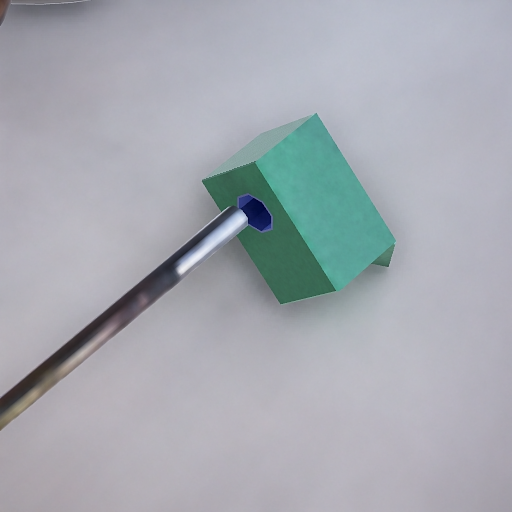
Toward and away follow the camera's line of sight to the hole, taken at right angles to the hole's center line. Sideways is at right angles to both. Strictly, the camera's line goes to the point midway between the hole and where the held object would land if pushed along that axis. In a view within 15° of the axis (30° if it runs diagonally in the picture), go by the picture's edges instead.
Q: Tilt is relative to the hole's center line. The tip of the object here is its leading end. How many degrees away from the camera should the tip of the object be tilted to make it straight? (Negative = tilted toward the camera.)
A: 2.0°

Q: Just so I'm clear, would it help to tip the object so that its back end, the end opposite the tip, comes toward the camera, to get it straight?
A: Yes

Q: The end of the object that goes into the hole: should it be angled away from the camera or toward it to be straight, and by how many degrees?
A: Away from the camera, 2.0°

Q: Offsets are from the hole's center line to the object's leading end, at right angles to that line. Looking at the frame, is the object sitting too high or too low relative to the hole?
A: Too high

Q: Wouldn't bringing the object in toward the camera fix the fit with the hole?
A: No

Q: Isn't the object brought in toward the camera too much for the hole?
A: Yes
